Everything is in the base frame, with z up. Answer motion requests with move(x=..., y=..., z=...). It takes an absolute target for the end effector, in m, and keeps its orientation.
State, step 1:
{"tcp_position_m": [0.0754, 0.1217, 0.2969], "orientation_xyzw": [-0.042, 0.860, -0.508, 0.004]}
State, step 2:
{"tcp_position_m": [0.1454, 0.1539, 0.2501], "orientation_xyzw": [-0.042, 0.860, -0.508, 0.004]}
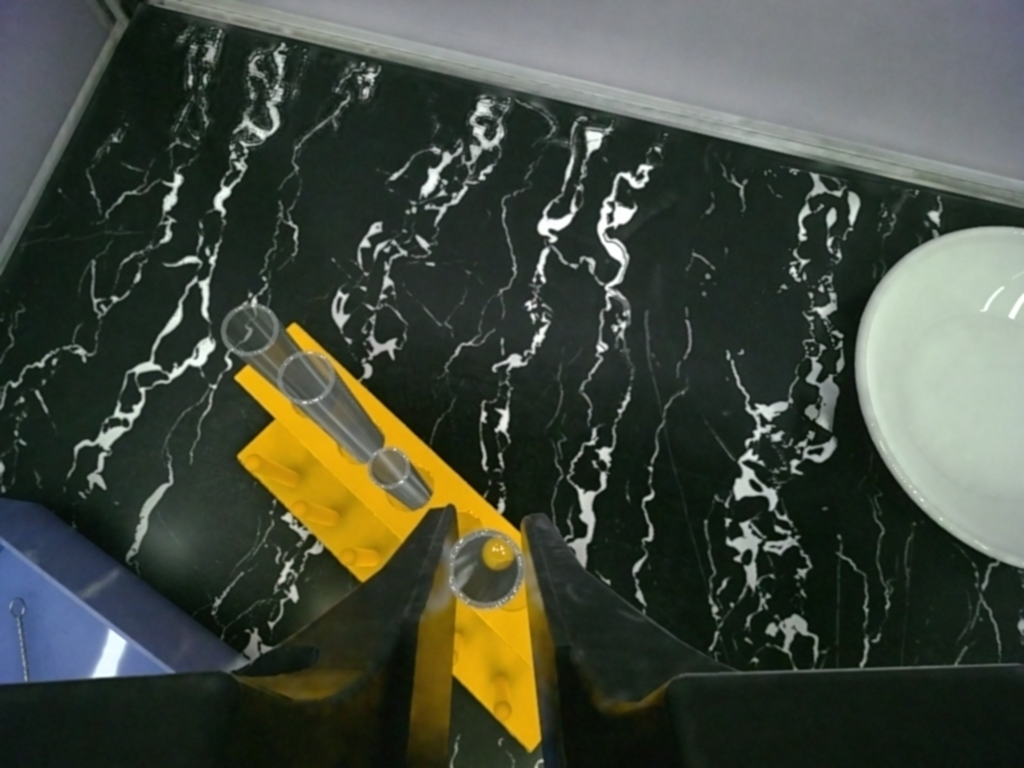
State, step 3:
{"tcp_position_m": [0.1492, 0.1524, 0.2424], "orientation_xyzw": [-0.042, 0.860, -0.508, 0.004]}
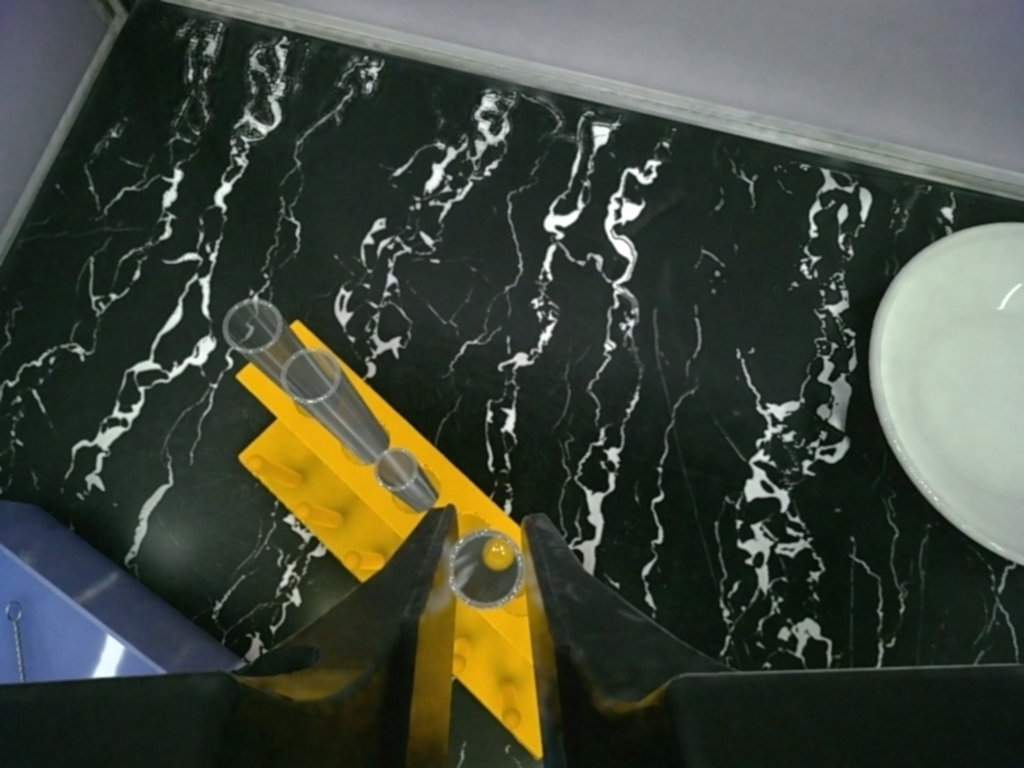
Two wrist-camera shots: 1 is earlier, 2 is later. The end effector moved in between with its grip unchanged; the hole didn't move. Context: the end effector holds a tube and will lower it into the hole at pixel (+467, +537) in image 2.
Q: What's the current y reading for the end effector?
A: 0.1524

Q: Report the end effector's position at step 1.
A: [0.0754, 0.1217, 0.2969]
